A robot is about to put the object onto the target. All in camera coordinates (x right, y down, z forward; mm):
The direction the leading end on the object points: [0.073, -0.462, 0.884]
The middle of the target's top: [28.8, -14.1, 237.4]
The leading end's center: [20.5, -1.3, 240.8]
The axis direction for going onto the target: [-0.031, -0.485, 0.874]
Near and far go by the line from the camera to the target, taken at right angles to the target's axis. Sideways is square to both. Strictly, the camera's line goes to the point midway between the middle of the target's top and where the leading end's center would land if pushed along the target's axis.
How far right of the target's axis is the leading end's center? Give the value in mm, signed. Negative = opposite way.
-11.6

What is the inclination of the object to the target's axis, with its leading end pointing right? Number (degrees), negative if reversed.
5

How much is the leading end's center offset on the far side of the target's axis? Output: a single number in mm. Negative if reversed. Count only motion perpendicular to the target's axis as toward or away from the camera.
10.0

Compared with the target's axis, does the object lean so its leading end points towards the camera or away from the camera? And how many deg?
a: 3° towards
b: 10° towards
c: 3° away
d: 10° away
c
